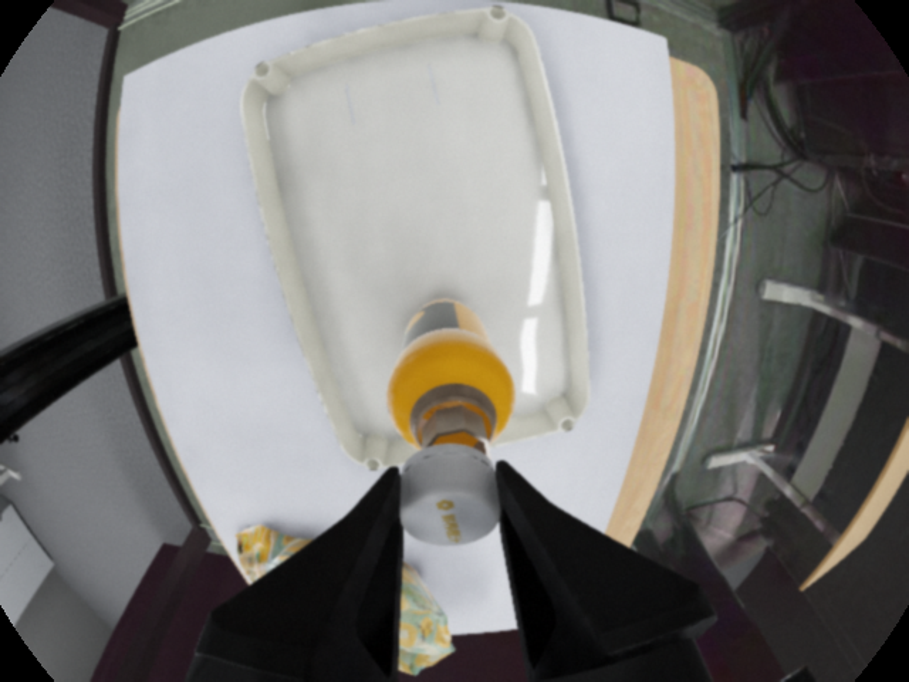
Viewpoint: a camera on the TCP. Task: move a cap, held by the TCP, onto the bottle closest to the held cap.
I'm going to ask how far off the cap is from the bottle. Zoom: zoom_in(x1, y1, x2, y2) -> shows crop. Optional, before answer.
zoom_in(360, 420, 510, 570)
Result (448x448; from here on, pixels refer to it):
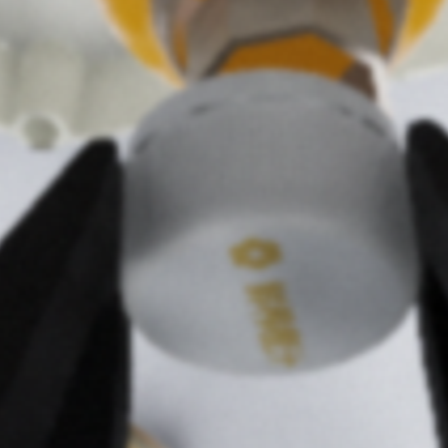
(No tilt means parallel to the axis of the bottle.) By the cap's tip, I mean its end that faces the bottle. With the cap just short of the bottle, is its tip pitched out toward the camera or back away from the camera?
Out toward the camera
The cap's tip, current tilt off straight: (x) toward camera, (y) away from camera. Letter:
x
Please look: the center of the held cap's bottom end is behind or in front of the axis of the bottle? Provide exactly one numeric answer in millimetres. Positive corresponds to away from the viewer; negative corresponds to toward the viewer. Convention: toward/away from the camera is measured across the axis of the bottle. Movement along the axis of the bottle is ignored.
-2
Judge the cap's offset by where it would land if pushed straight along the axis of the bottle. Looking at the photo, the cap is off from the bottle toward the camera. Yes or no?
Yes
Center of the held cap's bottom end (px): (264, 167)
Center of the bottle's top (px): (291, 110)
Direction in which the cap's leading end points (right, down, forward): [-0.05, -0.46, 0.88]
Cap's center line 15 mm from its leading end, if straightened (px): (270, 263)
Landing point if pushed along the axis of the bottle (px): (259, 100)
